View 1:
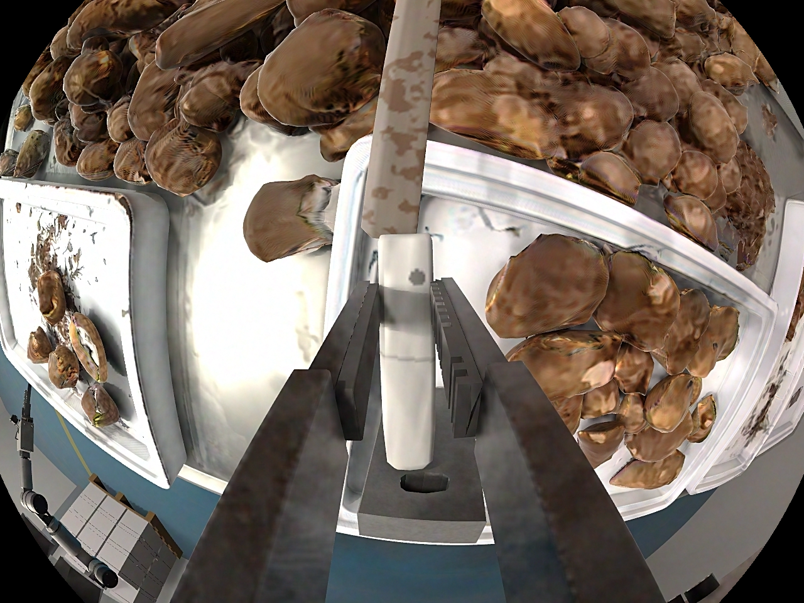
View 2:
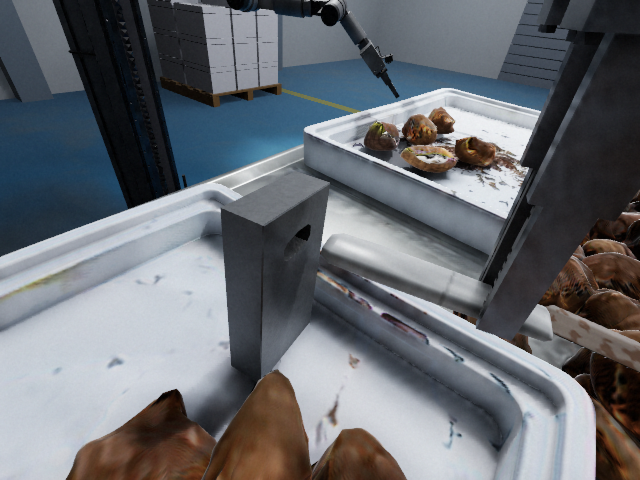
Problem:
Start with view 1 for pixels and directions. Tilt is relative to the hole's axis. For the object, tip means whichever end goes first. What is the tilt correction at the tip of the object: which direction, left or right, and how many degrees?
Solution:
Left, 4°
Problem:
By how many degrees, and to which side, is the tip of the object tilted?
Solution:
4° to the right
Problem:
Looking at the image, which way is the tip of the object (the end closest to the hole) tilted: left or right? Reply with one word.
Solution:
right
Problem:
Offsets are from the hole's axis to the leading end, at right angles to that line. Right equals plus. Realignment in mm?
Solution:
8 mm
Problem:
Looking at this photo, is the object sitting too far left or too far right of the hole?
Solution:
It's sitting too far left.
